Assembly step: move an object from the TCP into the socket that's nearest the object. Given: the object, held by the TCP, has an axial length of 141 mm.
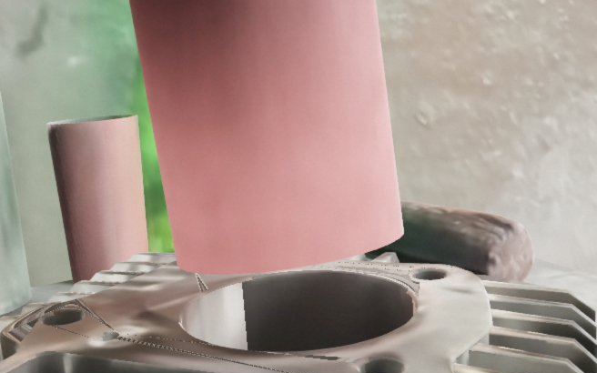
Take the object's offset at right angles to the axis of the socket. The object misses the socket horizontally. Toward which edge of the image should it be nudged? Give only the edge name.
right
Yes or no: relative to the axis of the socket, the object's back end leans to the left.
Yes
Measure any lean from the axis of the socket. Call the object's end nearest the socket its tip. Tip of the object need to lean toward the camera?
No
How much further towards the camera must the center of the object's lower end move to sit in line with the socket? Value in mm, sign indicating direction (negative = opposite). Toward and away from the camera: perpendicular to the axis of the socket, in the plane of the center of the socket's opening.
+1.2
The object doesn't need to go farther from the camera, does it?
No, it doesn't.
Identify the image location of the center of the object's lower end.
(289, 245)
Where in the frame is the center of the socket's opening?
(296, 304)
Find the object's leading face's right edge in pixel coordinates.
(402, 228)
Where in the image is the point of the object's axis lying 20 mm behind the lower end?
(274, 147)
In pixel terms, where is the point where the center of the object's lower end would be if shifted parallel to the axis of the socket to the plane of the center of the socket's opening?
(293, 302)
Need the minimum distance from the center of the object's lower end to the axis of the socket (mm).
1.4
